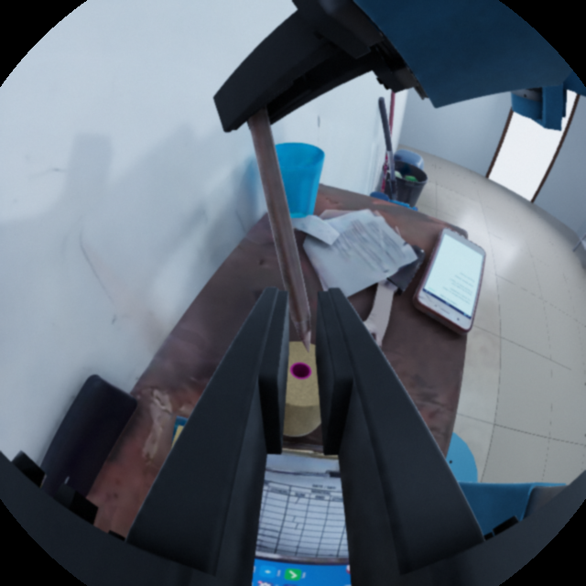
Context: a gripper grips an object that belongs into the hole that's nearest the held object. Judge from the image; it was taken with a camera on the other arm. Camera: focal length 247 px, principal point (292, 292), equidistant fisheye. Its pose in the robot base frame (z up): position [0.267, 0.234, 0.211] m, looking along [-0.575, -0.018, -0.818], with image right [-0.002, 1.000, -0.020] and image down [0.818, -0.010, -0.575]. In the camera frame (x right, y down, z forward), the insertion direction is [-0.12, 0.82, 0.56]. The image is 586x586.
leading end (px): (308, 351)
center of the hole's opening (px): (300, 370)
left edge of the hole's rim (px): (292, 368)
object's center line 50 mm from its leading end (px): (289, 262)
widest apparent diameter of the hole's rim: 18 px
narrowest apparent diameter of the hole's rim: 14 px
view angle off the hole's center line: 39 deg
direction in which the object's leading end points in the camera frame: [0.20, 0.93, 0.29]
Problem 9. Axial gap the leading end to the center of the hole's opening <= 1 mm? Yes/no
no
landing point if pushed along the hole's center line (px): (303, 370)
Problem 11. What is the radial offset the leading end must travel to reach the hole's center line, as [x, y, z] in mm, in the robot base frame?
[0.4, -1.7, 0.4]
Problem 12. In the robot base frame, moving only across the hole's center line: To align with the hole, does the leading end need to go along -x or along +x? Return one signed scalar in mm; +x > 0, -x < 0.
0
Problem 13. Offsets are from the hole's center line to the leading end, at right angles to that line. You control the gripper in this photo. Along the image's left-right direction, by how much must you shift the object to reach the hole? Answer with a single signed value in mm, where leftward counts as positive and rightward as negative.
+2 mm
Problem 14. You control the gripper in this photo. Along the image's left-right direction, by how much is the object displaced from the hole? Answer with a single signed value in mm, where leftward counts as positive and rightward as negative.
-2 mm
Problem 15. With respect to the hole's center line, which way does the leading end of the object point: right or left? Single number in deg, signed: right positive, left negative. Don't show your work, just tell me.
+22
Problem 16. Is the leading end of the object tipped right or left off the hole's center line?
right
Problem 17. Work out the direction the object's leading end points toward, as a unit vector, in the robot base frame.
[0.60, 0.19, -0.78]
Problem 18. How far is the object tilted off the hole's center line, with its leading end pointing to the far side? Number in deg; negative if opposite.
-13
